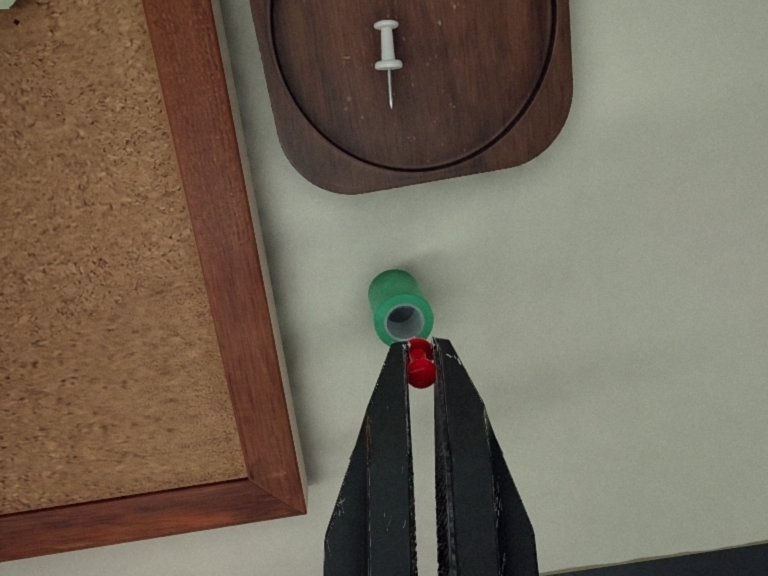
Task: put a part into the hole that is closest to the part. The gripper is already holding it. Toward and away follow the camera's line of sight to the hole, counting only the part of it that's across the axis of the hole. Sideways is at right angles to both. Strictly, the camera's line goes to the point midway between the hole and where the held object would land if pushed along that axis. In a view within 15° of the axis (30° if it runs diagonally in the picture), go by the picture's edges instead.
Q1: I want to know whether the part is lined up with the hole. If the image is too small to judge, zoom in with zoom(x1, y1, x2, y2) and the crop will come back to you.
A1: zoom(320, 220, 510, 410)
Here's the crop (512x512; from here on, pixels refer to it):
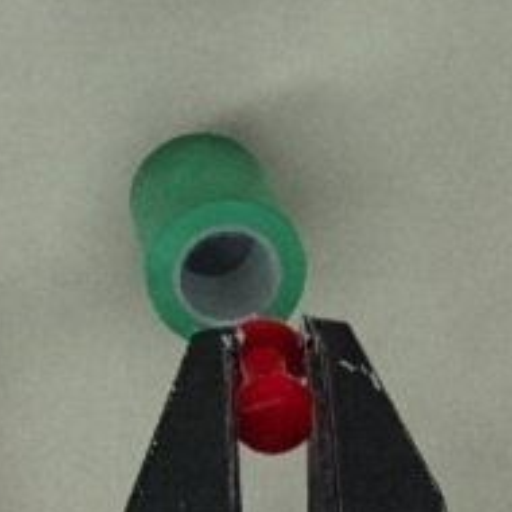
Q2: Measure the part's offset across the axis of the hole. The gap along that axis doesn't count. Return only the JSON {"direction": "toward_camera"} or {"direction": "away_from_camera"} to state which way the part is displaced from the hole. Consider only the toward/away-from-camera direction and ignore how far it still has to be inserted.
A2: {"direction": "toward_camera"}
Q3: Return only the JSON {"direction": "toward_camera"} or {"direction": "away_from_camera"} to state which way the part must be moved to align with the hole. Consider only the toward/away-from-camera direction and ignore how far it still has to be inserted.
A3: {"direction": "away_from_camera"}
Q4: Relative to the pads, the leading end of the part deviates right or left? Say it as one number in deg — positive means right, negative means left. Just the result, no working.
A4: -1
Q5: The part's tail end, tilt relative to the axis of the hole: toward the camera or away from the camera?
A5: toward
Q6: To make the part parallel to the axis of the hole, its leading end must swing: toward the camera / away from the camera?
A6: toward
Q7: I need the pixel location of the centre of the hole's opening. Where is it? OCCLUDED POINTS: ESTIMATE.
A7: (227, 276)
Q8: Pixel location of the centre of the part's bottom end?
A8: (251, 311)
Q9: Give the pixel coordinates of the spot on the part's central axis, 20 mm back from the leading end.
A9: (270, 399)
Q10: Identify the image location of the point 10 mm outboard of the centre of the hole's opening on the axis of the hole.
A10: (239, 309)
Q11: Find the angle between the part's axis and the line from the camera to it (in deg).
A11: 22°
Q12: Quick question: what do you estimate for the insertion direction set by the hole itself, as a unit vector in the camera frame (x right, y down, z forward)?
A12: [-0.10, -0.30, 0.95]
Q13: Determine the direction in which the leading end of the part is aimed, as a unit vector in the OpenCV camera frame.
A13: [-0.03, -0.28, 0.96]
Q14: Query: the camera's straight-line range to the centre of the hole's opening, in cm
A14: 17.2 cm
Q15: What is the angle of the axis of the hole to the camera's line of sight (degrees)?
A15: 22°
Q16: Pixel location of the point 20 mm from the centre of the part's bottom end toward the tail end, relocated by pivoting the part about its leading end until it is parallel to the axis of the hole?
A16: (288, 404)
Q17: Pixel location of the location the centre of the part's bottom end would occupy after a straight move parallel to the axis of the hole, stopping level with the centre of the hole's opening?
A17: (213, 213)
